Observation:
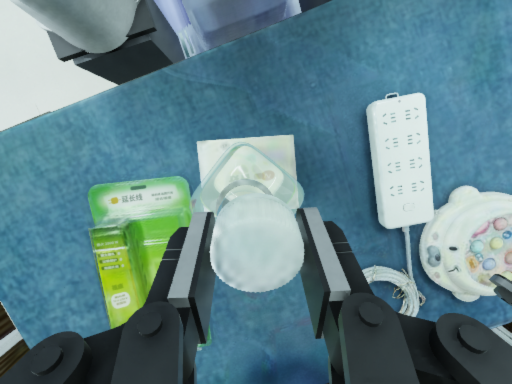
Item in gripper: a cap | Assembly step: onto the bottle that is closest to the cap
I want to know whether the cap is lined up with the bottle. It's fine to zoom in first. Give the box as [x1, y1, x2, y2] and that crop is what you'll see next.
[200, 150, 340, 290]
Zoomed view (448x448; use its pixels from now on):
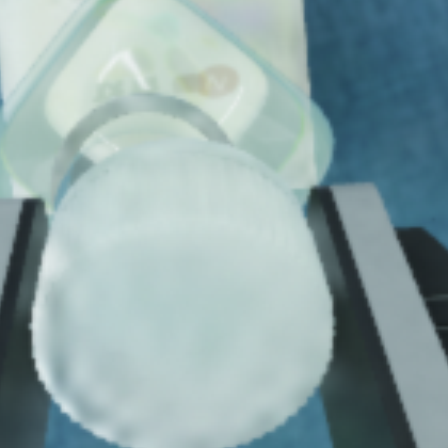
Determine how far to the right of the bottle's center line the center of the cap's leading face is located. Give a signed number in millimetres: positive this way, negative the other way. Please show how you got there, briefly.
Leading end at (178, 253), bottle at (147, 190)
Gap along the axis ≈ 35.1 mm
Pushed straight on, it lands at (175, 186)
Its miss has a component of 28.7 px to the right
Scale that way ≈ 6.07 px/mm
Offset = 28.7 / 6.07 = 4.7 mm
=> 4.7
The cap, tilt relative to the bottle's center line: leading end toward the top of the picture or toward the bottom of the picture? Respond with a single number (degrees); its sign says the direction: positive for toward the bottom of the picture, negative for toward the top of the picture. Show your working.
Leading end at (178, 253)
10 mm back along its center line: (181, 304)
If it were straight, that would be at (180, 282)
The difference has a component of 23.1 px toward the bottom of the picture
At about 8.56 px/mm, that's 23.1 / 8.56 = 2.7 mm
Its rear end leans asin(2.7 / 10) = 16° that way, so its leading end points toward the top of the picture
=> -16
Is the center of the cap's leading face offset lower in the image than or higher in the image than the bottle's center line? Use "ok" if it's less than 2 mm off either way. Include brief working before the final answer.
Leading end at (178, 253), bottle at (147, 190)
Gap along the axis ≈ 35.1 mm
Pushed straight on, it lands at (175, 186)
Its miss has a component of 3.8 px toward the top of the picture
Scale that way ≈ 5.9 px/mm
Offset = 3.8 / 5.9 = 0.6 mm
=> ok
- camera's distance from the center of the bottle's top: 13.5 cm
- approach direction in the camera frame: [-0.01, -0.17, 0.98]
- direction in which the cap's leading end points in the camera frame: [-0.03, -0.43, 0.90]
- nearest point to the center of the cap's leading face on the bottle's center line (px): (140, 259)
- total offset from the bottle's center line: 4.8 mm
